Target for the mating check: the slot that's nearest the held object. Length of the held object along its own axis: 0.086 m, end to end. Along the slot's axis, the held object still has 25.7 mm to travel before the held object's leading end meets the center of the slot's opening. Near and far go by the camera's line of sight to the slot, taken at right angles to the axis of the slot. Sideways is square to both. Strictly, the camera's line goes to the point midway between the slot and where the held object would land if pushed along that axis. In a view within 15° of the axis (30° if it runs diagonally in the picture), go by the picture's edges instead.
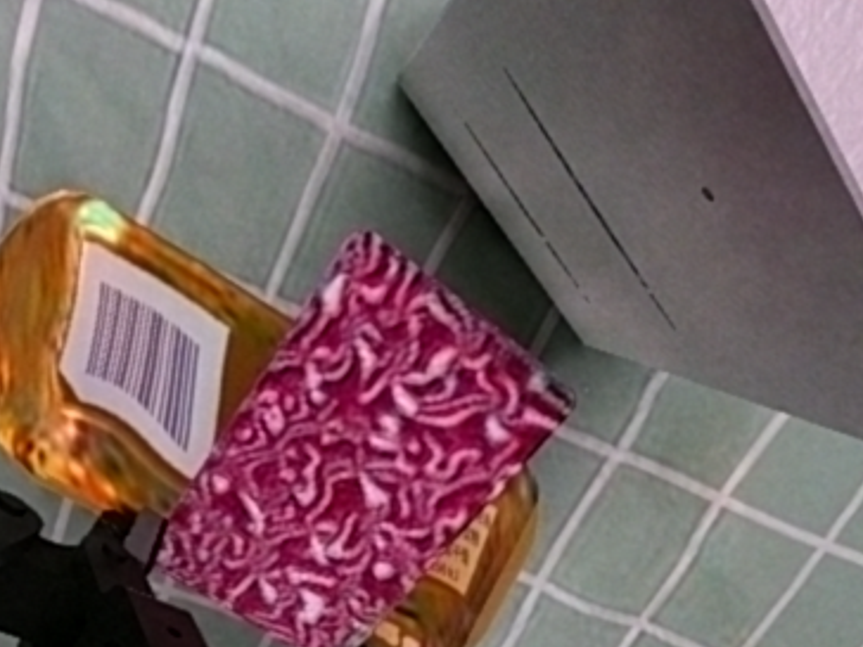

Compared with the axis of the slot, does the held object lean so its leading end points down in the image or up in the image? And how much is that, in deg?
up, 11°
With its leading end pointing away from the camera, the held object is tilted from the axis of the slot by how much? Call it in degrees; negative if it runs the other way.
-10
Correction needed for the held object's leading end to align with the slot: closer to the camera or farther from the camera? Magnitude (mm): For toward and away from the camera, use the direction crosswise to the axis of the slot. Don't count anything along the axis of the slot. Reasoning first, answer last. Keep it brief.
Leading end at (477, 313), slot at (592, 206)
Gap along the axis ≈ 25.7 mm
Pushed straight in, it lands at (591, 210)
Its miss has a component of 3.4 px farther from the camera
Scale that way ≈ 1.8 px/mm
Offset = 3.4 / 1.8 = 1.9 mm
=> closer, 1.9 mm
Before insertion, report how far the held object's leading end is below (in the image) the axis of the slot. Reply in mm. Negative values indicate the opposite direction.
0.3
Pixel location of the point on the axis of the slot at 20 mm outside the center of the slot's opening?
(501, 288)
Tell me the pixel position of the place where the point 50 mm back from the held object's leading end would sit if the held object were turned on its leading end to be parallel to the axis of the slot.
(287, 484)
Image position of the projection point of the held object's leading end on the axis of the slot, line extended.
(477, 311)
